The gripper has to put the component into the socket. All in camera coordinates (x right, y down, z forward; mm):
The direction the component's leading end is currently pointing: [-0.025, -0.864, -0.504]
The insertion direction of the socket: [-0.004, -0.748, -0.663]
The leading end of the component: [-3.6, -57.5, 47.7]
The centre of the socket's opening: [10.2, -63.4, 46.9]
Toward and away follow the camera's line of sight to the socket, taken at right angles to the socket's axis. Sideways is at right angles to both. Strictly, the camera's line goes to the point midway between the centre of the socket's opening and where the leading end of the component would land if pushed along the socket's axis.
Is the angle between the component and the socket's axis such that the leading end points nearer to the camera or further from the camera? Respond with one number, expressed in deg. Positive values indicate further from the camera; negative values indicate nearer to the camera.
11.2
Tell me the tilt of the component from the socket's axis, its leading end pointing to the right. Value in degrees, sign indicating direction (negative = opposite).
-1.7
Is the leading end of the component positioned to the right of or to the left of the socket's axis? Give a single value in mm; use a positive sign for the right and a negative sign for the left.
-13.7
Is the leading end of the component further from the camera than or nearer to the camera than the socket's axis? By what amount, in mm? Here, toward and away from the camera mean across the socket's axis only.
nearer, 4.0 mm
